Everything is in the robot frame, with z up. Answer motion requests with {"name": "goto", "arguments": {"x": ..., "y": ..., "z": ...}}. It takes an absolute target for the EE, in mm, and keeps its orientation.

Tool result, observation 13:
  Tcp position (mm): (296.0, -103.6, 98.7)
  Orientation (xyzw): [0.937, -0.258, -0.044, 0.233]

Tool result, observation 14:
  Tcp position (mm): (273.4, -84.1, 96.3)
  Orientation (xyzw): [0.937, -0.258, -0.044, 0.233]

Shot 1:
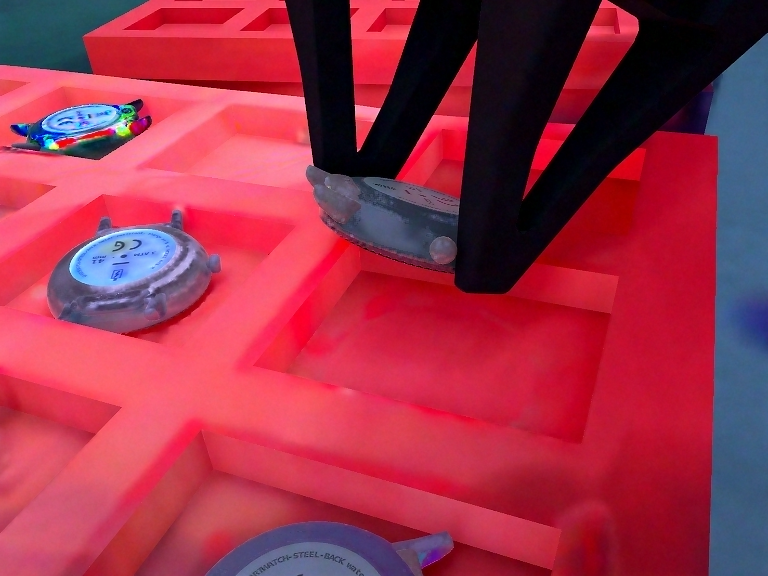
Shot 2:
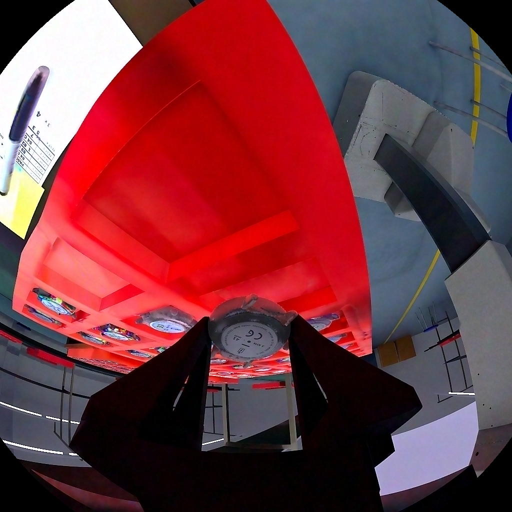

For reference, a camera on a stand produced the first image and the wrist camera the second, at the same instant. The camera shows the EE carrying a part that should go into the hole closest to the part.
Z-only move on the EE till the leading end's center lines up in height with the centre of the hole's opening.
{"name": "goto", "arguments": {"x": 273.4, "y": -84.1, "z": 82.3}}
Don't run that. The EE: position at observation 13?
(296.0, -103.6, 98.7)
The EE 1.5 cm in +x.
{"name": "goto", "arguments": {"x": 288.4, "y": -84.1, "z": 96.3}}
